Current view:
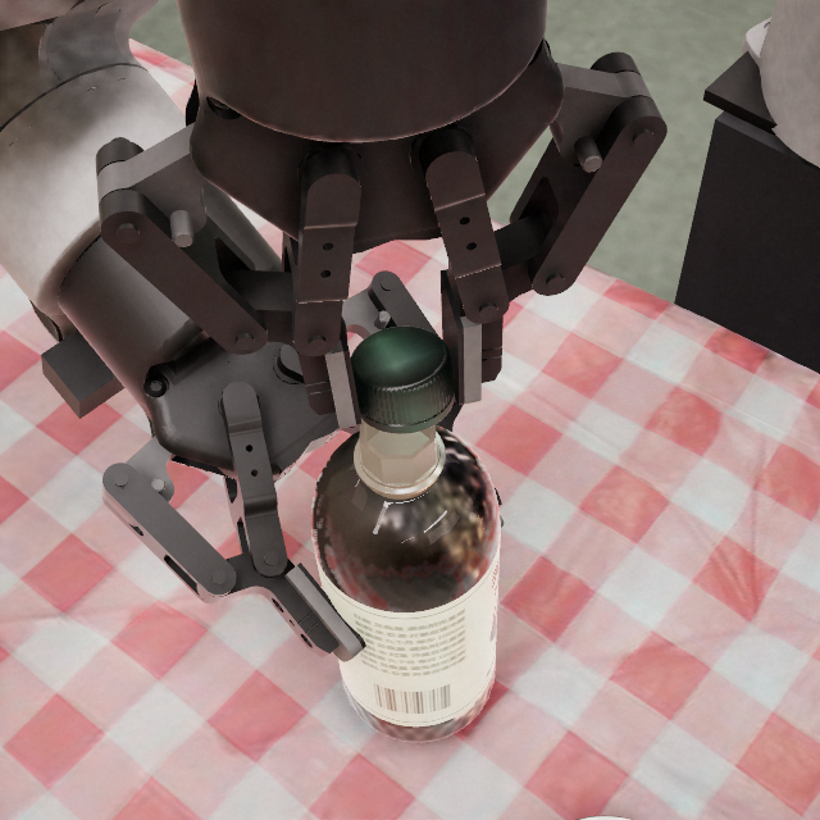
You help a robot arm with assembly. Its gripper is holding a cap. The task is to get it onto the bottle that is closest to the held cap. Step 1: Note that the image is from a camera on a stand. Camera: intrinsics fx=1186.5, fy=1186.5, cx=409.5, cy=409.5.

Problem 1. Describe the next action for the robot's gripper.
Tilt the cap's upper end 3° to the right and 11° nearer to the camera, pivoting on its leading end. Shift the cap 3.0 mm to the left and 4.5 mm nearer to the camera. Then push it straight on.
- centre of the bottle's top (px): (397, 427)
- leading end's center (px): (405, 399)
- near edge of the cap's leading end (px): (407, 434)
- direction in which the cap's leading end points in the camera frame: [0.09, 0.72, 0.69]
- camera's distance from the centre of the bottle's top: 35.9 cm
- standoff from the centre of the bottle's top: 8.0 mm
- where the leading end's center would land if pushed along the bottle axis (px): (406, 414)
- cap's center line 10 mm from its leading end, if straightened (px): (403, 379)
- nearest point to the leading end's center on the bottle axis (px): (396, 412)
